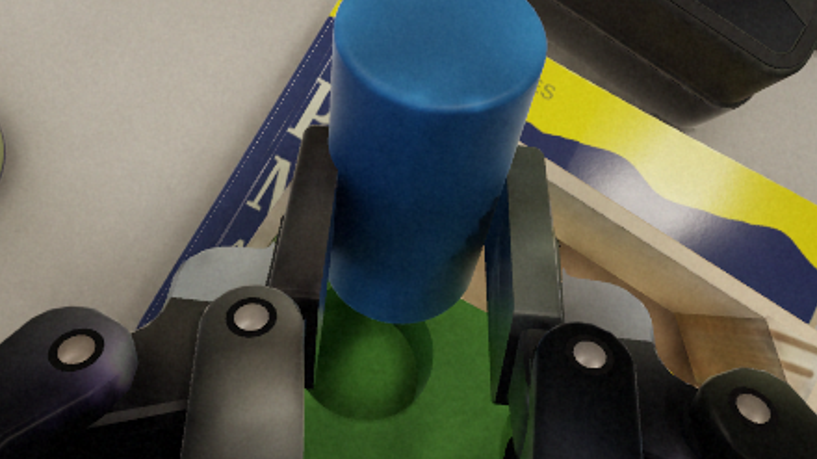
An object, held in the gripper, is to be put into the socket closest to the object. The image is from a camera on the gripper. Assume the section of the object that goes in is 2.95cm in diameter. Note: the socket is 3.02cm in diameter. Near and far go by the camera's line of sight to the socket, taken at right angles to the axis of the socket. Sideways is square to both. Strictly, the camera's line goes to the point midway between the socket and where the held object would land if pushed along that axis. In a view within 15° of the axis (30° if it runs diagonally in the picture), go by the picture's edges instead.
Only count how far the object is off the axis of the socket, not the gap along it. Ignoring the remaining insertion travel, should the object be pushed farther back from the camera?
No.
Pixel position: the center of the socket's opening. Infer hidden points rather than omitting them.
x=364, y=347
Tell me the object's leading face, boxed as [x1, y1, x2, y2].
[323, 192, 474, 326]
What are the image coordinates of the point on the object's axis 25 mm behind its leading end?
x=413, y=177
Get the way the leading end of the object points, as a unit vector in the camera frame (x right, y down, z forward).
[-0.12, 0.64, 0.76]
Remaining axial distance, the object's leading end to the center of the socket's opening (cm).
2.6 cm
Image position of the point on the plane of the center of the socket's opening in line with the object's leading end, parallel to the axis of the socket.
x=371, y=313
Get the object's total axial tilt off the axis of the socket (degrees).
8
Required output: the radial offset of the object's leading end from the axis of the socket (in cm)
0.8
